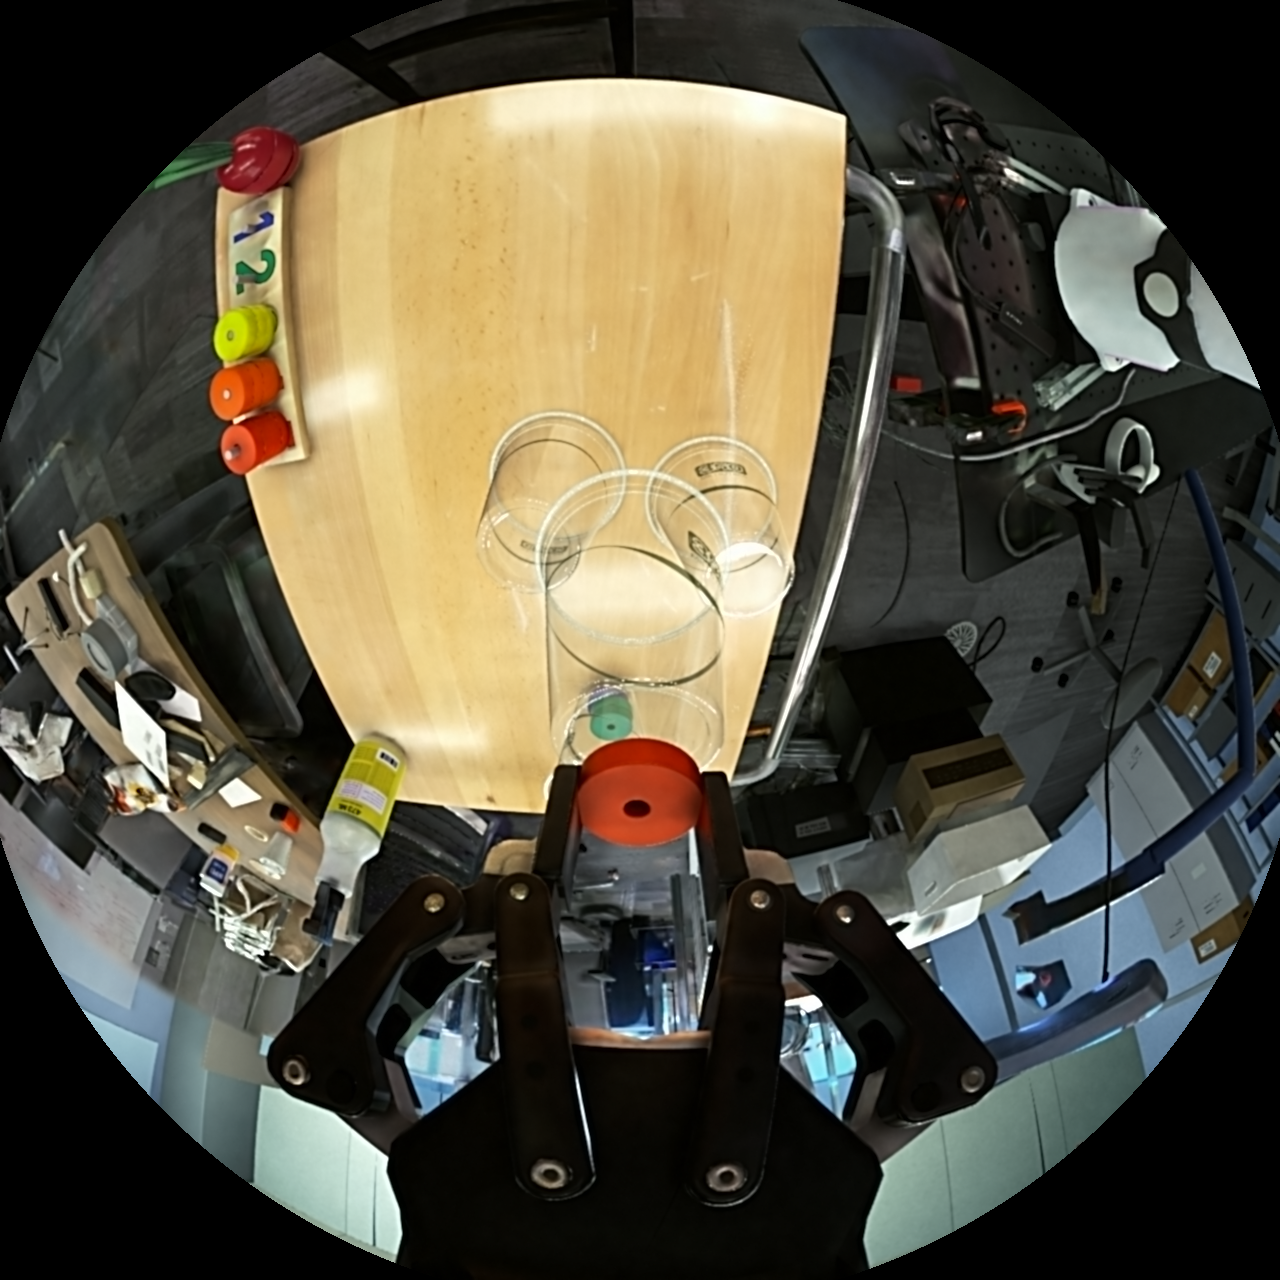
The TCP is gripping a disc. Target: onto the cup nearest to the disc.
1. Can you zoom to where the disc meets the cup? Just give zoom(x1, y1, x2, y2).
zoom(530, 660, 770, 900)
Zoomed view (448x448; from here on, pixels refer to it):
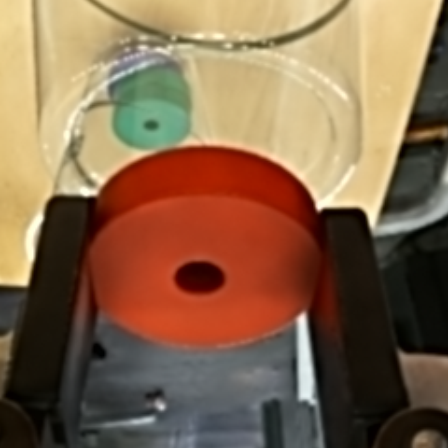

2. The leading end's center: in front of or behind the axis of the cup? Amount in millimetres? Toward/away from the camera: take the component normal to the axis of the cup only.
behind, 10 mm

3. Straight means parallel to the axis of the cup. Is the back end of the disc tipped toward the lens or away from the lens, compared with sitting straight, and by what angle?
Toward the lens, 9°

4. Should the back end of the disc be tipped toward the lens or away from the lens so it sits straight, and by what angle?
Away from the lens, 9°

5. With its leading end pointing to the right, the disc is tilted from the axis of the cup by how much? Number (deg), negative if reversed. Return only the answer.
1

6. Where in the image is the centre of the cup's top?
[202, 143]

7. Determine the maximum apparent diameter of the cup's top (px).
259 px

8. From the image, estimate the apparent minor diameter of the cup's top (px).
167 px

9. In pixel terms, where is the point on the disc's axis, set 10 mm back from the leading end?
[203, 277]

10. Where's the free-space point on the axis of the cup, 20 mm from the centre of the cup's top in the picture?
[206, 249]

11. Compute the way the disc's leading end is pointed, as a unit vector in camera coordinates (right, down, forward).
[0.00, -0.48, 0.88]

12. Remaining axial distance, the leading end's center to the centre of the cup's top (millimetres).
10 mm

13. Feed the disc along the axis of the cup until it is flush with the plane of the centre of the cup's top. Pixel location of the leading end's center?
[202, 182]
